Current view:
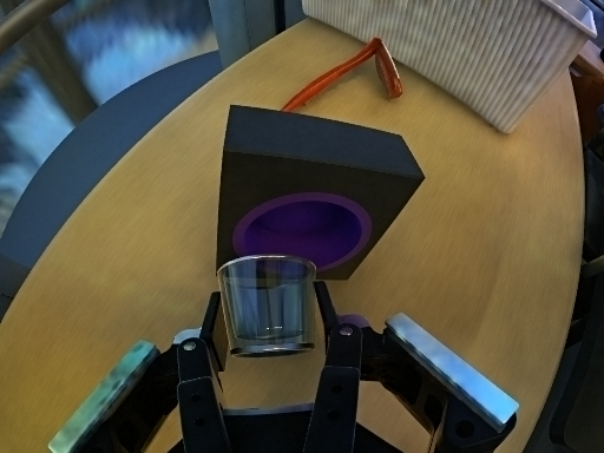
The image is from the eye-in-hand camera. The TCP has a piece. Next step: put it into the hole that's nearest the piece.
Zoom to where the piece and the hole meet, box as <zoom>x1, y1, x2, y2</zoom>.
<zoom>70, 123, 400, 453</zoom>
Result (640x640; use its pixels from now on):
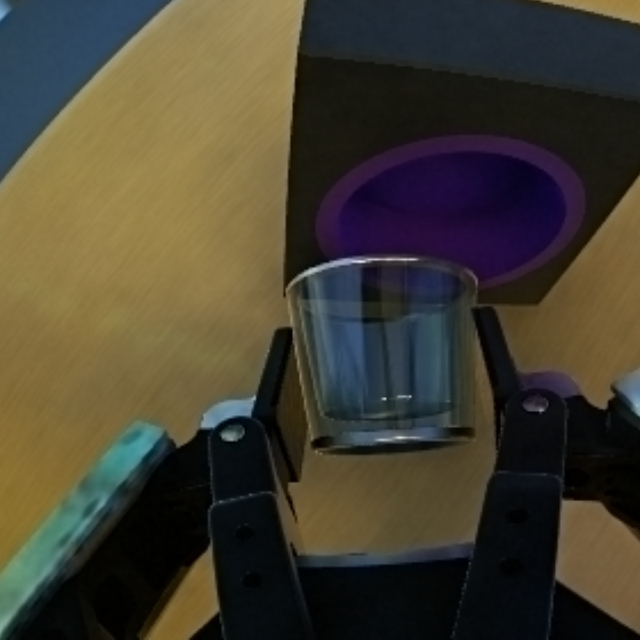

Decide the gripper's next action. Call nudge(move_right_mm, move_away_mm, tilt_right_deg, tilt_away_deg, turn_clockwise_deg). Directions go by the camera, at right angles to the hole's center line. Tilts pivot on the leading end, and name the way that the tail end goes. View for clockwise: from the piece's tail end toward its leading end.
nudge(18.8, -18.1, 0, -8, 0)

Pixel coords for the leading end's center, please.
(382, 291)

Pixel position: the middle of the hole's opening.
(452, 230)

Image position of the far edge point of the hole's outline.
(452, 286)

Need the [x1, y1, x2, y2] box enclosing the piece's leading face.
[286, 252, 477, 320]

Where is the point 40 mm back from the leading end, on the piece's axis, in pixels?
(394, 447)

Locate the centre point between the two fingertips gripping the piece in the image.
(389, 341)

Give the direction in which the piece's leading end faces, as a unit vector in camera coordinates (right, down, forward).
[-0.11, -0.87, 0.48]

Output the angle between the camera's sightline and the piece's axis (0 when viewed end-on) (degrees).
70 degrees

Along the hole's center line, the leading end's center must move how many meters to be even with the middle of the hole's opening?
0.005 m

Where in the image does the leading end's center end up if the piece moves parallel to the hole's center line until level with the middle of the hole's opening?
(381, 275)

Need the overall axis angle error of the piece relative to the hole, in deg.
8 degrees
